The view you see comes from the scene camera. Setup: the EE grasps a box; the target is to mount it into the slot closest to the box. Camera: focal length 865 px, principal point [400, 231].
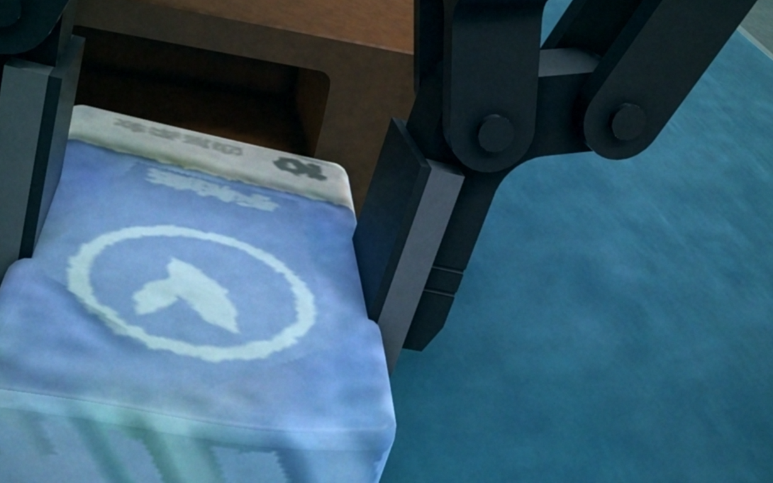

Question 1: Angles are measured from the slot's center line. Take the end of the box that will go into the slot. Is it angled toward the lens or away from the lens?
Away from the lens
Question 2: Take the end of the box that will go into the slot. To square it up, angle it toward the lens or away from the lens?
Toward the lens
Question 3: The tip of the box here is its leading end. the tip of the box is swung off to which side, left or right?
right
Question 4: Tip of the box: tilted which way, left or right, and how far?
6° to the right
